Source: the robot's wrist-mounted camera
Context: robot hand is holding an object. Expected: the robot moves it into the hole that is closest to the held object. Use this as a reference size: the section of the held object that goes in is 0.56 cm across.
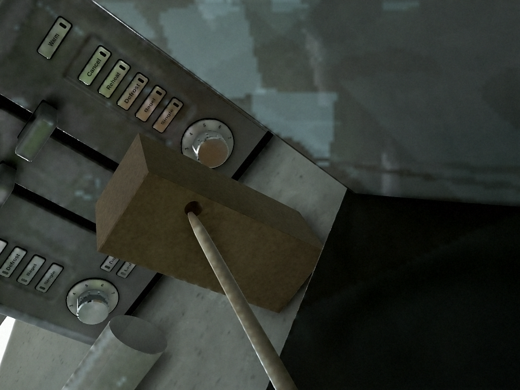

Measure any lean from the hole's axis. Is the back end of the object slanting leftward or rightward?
It slants rightward.
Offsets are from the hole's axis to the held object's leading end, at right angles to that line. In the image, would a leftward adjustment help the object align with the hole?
No
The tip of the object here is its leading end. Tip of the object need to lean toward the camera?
No
